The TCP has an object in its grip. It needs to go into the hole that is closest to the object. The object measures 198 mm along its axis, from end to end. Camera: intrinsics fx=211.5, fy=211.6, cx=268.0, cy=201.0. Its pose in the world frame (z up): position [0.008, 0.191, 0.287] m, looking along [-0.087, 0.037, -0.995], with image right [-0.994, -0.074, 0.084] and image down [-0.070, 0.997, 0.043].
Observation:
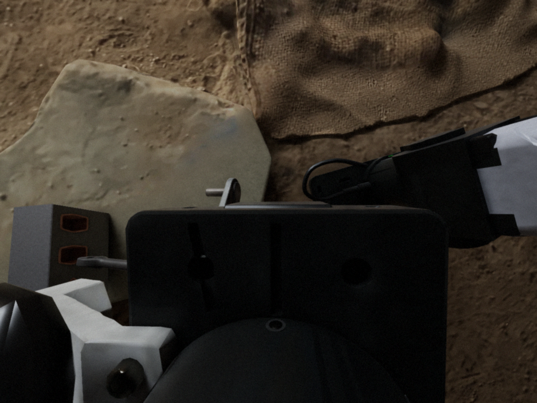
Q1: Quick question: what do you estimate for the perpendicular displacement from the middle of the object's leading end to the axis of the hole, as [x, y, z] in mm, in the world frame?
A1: [0.7, -4.1, -6.4]
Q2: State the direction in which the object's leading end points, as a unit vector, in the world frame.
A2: [0.97, 0.07, -0.25]
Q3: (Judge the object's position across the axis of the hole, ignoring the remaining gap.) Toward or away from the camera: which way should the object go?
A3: Away from the camera
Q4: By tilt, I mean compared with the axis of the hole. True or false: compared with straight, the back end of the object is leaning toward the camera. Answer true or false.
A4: true
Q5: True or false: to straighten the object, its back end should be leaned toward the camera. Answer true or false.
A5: false
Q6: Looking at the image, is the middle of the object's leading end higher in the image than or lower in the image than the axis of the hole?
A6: lower
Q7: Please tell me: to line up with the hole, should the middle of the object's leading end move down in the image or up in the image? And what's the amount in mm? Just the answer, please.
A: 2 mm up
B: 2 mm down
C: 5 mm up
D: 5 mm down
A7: C
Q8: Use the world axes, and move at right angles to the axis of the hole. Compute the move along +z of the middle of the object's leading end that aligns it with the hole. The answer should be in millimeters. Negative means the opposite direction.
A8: -6
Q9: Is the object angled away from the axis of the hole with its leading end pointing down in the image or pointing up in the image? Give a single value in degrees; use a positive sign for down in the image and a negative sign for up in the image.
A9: -8
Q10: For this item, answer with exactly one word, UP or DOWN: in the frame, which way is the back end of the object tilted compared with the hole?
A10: DOWN
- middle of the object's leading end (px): (82, 260)
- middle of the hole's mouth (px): (74, 254)
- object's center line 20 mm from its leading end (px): (104, 262)
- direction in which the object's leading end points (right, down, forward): [-0.99, -0.01, 0.17]
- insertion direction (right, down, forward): [-0.99, 0.09, -0.08]
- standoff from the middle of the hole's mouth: 11 mm
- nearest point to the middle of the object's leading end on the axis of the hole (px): (88, 253)
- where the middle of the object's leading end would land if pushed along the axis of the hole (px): (68, 262)
